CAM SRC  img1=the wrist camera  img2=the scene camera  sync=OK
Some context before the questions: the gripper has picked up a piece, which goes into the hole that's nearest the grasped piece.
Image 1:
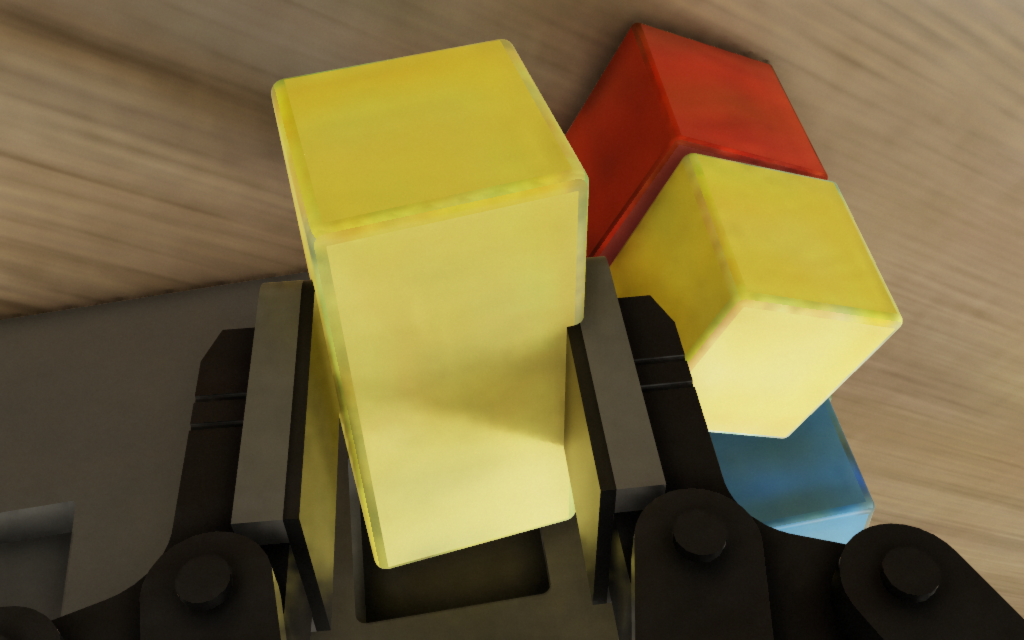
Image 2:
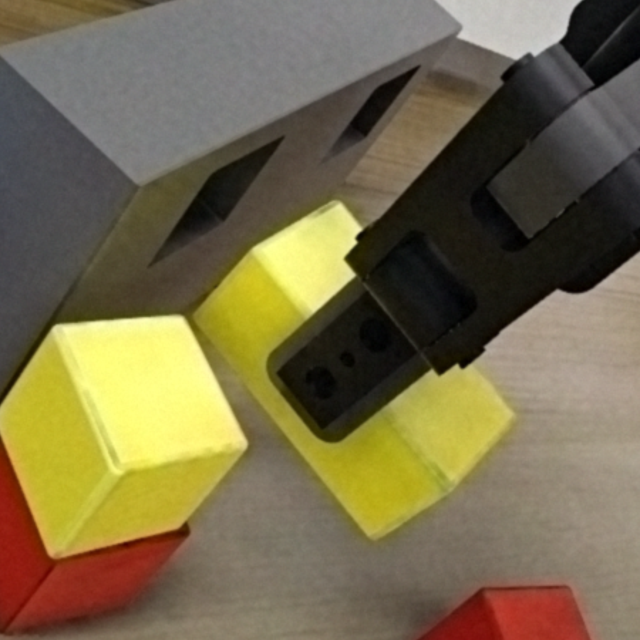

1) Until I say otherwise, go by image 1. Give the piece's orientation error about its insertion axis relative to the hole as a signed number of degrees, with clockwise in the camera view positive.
-9°

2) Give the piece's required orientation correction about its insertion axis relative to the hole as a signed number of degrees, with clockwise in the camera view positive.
9°

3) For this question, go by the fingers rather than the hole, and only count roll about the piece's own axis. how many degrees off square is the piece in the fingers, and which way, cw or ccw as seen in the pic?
12° ccw

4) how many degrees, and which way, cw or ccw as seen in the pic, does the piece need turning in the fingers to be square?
12° cw

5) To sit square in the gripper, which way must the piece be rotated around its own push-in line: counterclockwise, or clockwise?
It must be rotated clockwise, by 12 degrees.

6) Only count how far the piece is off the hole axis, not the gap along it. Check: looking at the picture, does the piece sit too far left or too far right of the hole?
Too far right

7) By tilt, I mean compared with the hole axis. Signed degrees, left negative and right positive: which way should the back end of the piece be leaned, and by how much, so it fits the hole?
-5°

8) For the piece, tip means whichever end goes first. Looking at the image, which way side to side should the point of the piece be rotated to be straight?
Right

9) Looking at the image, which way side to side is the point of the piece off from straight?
Left

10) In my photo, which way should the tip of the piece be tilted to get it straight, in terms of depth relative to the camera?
Away from the camera
